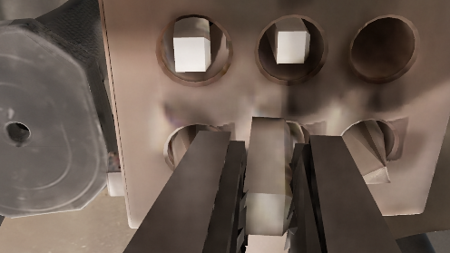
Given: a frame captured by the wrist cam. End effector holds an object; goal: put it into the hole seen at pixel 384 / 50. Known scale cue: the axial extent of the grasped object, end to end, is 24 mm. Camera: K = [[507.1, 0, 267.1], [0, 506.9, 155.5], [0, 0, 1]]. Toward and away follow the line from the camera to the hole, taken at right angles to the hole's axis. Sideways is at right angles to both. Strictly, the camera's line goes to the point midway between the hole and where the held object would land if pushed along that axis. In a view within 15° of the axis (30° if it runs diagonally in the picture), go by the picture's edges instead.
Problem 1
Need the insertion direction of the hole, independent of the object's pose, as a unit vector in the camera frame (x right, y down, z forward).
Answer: [-0.12, -0.54, 0.83]
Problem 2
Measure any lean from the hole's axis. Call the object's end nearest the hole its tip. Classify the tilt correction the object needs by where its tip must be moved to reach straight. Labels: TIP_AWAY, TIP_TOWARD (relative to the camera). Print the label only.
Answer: TIP_TOWARD
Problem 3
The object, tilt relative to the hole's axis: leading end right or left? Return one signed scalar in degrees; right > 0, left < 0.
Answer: 4
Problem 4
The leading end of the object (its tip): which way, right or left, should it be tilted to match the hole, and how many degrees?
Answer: Left, 4°
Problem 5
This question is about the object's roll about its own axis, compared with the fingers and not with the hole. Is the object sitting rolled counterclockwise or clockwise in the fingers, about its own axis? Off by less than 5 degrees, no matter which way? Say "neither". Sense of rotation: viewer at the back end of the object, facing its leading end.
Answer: neither
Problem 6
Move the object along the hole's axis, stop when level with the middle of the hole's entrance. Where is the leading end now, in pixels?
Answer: (261, 97)
